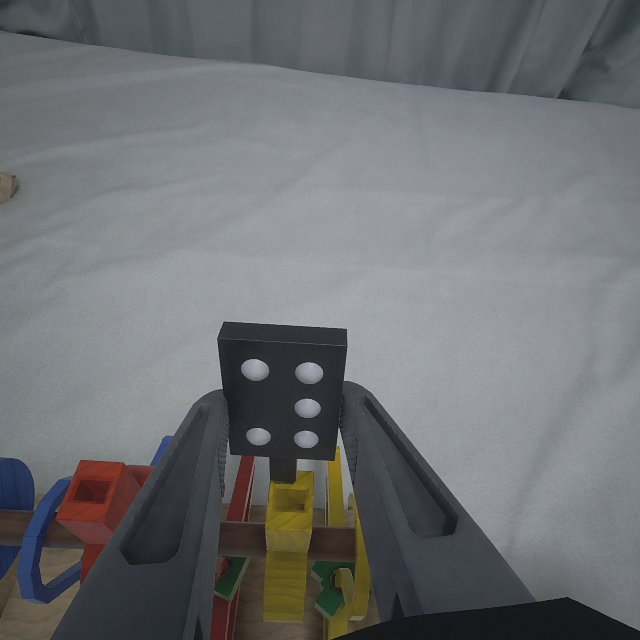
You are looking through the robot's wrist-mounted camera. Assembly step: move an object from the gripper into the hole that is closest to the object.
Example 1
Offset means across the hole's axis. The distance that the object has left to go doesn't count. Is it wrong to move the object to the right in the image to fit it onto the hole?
No

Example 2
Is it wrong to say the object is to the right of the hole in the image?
Yes

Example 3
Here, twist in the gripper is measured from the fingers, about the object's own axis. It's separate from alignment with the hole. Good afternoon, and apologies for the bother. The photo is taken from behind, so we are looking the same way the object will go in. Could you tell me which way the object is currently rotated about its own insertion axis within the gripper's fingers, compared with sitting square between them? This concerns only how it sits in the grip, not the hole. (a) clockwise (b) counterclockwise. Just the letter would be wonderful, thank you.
a

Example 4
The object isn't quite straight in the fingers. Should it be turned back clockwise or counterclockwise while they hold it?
It should be turned back counterclockwise, 9 degrees.

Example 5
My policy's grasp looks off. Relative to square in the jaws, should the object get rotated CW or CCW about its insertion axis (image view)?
CCW

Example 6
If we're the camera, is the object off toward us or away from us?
away from us

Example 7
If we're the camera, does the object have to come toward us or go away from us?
toward us

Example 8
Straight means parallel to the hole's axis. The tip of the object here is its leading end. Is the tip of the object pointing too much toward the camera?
Yes
